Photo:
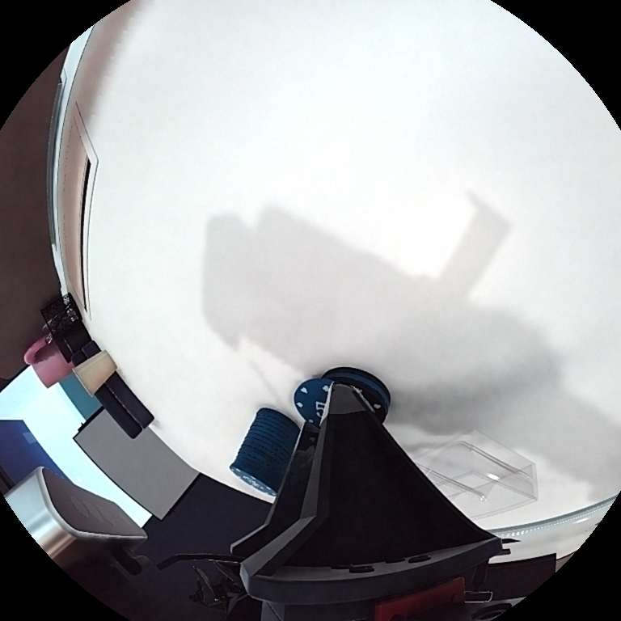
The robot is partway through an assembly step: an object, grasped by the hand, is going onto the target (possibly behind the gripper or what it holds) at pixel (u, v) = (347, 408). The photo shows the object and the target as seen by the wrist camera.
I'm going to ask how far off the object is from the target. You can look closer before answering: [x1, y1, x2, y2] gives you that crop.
[280, 300, 440, 460]
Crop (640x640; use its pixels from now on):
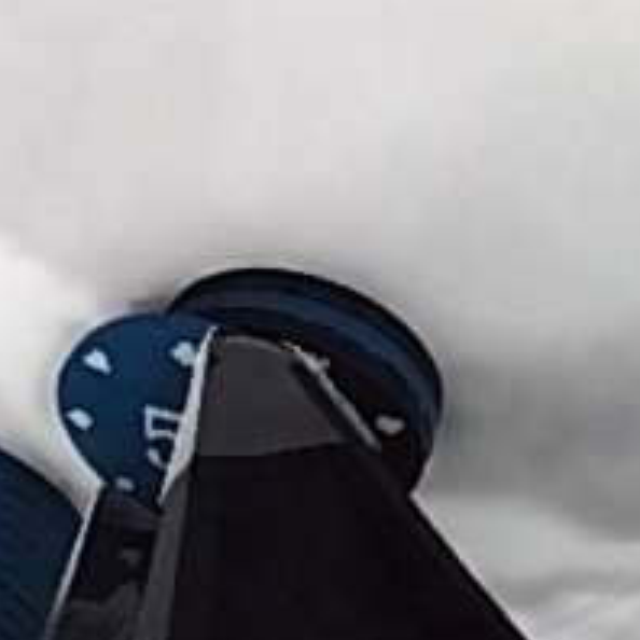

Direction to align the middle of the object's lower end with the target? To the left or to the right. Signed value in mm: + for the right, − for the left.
7.3

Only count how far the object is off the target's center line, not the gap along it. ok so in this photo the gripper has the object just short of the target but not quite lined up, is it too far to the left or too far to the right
too far to the left

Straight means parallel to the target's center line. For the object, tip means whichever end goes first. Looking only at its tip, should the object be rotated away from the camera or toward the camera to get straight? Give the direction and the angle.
Toward the camera, 3.4°

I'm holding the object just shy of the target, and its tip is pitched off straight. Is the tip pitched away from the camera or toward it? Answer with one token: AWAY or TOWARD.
AWAY

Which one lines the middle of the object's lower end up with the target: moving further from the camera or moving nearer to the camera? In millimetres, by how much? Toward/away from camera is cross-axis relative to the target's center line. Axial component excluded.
Further, 0.9 mm
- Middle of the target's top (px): [271, 435]
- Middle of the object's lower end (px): [208, 432]
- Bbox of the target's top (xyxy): [129, 326, 423, 522]
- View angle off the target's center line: 55.5°
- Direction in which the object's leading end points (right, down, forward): [0.43, -0.44, 0.79]
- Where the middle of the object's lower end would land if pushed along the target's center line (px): [219, 408]
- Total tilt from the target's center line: 3.6°
